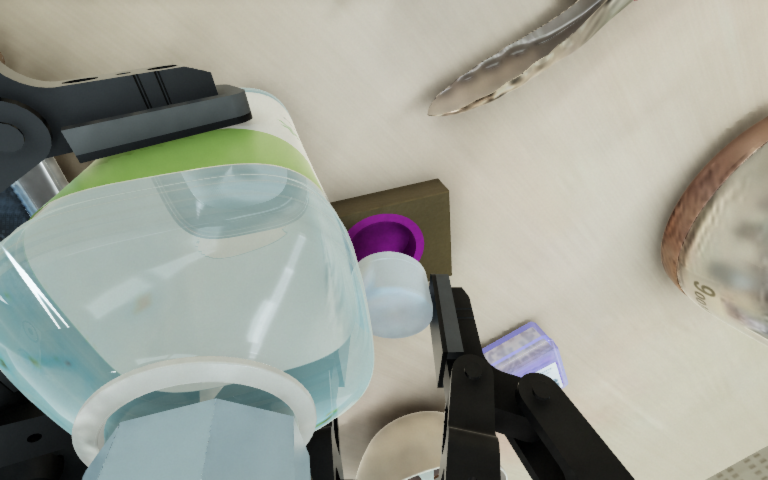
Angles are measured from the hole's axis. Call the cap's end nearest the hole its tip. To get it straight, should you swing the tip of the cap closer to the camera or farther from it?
farther
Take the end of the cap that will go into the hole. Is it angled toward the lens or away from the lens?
Toward the lens
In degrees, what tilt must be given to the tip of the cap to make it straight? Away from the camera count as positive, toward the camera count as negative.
+3°
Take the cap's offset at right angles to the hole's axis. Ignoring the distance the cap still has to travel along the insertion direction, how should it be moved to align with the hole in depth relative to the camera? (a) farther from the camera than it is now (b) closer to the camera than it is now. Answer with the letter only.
a
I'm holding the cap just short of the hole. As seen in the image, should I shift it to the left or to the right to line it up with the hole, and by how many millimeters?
To the right, 2 mm
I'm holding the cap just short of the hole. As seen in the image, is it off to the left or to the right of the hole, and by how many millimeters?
To the left, 2 mm
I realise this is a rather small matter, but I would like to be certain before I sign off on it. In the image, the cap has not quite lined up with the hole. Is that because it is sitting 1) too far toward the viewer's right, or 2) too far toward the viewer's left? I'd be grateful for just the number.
2
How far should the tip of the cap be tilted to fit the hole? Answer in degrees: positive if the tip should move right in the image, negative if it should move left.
-15°
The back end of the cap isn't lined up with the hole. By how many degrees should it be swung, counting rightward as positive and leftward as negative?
+15°
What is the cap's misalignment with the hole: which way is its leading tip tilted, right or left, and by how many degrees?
Right, 15 degrees
